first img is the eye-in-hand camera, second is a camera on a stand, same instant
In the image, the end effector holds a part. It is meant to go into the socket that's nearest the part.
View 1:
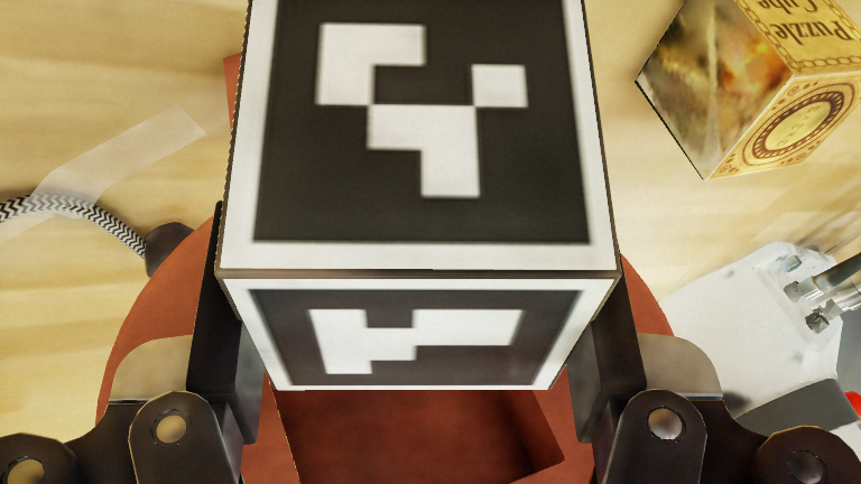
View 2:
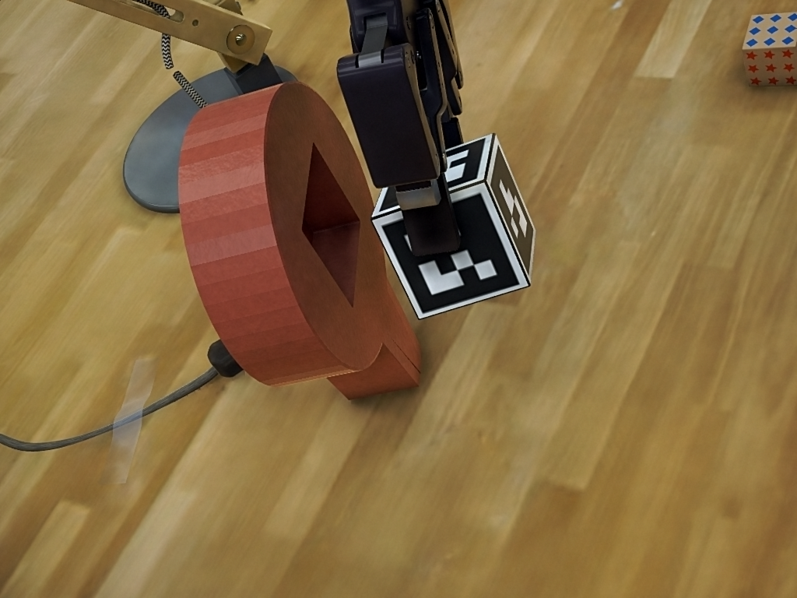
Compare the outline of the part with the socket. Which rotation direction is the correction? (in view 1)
Counterclockwise
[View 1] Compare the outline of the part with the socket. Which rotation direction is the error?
Clockwise
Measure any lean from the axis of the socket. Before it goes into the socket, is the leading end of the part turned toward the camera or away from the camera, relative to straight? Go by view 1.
away
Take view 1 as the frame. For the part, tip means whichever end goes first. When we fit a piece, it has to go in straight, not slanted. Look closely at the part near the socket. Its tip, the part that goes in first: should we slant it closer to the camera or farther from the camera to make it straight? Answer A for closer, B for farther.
A
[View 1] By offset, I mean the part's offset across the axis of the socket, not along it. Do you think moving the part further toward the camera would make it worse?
No
